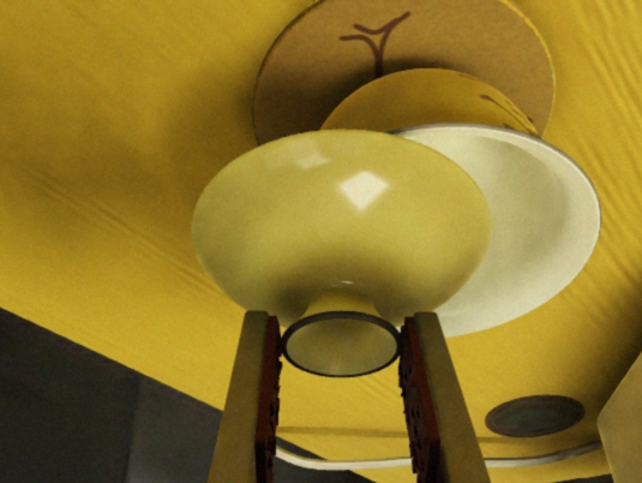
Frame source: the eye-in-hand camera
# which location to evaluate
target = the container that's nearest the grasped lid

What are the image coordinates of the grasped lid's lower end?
(340, 243)

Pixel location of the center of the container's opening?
(428, 253)

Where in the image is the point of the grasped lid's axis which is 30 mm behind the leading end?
(341, 344)

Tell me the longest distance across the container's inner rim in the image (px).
321 px

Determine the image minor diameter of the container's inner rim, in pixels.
202 px

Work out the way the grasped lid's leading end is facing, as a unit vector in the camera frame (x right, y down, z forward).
[0.01, -0.81, 0.59]

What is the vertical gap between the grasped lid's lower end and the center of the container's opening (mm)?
7.3 mm

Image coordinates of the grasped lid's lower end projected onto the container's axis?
(430, 274)

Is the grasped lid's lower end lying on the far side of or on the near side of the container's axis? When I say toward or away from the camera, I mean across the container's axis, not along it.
Near side

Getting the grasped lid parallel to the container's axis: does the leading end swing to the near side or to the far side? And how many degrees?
0 deg

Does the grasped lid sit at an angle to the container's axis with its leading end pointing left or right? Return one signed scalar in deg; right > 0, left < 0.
0

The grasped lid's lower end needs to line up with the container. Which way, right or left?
Right

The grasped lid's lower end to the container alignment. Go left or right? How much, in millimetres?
Right, 22.9 mm

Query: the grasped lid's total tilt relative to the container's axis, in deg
0 deg
